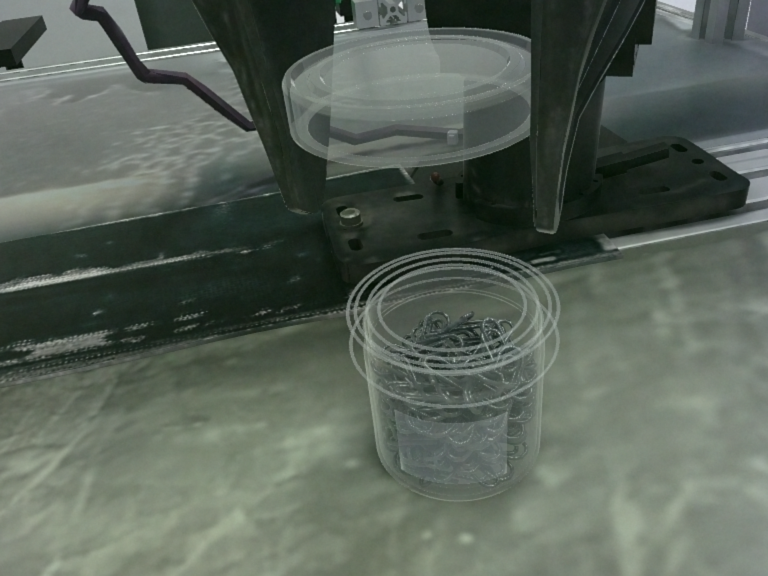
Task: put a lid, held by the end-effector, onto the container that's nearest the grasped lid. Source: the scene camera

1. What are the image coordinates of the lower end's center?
[417, 115]
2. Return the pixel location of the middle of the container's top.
[451, 301]
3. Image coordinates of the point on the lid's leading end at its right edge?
[547, 104]
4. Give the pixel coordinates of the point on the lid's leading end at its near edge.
[418, 168]
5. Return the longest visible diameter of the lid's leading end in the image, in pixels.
259 px
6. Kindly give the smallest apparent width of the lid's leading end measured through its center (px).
92 px
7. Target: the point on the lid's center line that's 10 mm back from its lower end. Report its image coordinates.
[414, 71]
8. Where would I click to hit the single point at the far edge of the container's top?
[447, 256]
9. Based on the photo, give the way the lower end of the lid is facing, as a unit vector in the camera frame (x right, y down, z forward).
[0.10, 0.82, 0.56]
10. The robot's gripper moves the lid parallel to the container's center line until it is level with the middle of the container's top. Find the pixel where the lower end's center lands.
[430, 311]
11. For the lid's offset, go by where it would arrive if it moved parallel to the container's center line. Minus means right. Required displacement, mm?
-6 mm
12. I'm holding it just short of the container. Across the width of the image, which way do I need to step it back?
To the right.
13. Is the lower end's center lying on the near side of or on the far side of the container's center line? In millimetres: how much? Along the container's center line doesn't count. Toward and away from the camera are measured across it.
near side, 4 mm
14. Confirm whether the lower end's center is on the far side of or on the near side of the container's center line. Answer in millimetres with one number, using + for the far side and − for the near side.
-4
